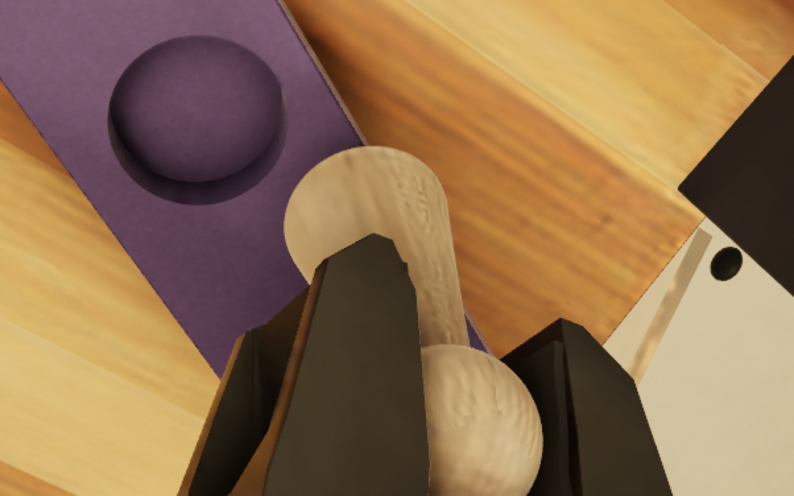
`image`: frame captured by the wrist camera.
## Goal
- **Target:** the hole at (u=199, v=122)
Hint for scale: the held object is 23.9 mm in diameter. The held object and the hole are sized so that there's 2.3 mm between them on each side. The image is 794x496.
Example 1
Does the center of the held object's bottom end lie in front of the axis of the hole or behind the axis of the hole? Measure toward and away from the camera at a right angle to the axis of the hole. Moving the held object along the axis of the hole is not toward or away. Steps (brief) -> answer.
Leading end at (365, 219), hole at (199, 122)
Gap along the axis ≈ 25.8 mm
Pushed straight in, it lands at (339, 156)
Its miss has a component of 70.2 px away from the viewer
Scale that way ≈ 5.81 px/mm
Offset = 70.2 / 5.81 = 12.1 mm
So: Behind
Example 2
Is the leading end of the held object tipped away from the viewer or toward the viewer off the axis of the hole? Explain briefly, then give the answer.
Leading end at (365, 219)
50 mm back along its center line: (446, 438)
If it were straight, that would be at (445, 408)
The difference has a component of 30.1 px away from the viewer
At about 7.8 px/mm, that's 30.1 / 7.8 = 3.9 mm
Its tail end leans asin(3.9 / 50) = 4° that way, so its leading end points toward the viewer
So: Toward
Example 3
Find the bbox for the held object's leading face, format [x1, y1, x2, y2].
[283, 144, 446, 289]
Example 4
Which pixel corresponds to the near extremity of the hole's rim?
(173, 38)
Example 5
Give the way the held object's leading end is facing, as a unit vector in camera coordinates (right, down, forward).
[-0.18, -0.44, 0.88]
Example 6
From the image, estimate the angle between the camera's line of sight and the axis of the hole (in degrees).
19
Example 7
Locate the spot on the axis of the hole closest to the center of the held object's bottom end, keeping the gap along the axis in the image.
(206, 182)
